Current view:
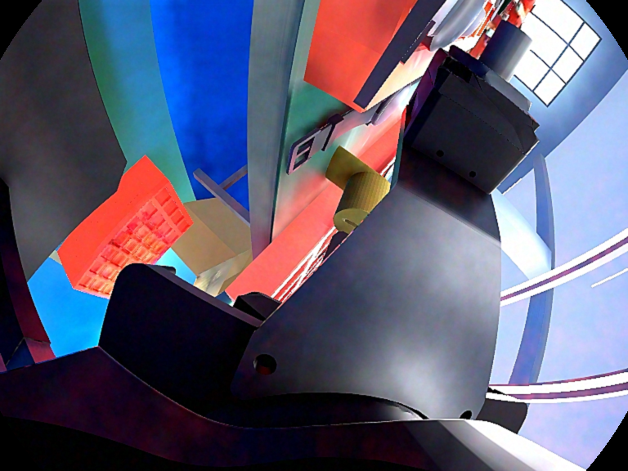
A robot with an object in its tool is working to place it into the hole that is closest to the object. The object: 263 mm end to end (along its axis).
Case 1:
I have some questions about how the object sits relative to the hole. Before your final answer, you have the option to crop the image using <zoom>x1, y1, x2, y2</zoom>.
<zoom>320, 170, 420, 270</zoom>
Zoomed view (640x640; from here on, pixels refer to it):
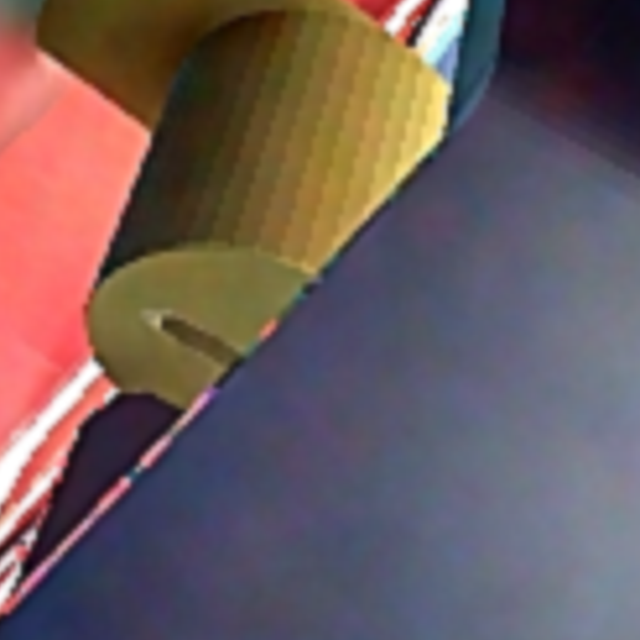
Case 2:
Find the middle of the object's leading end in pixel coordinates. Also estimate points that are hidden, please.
(185, 417)
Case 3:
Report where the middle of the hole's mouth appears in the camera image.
(246, 365)
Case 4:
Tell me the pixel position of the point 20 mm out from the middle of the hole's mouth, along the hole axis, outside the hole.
(196, 523)
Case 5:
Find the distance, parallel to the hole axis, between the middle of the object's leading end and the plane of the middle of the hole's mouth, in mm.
7.9 mm
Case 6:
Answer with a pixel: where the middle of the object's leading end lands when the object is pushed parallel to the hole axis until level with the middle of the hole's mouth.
(205, 357)
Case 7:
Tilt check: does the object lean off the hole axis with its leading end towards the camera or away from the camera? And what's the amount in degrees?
Away, 1 deg
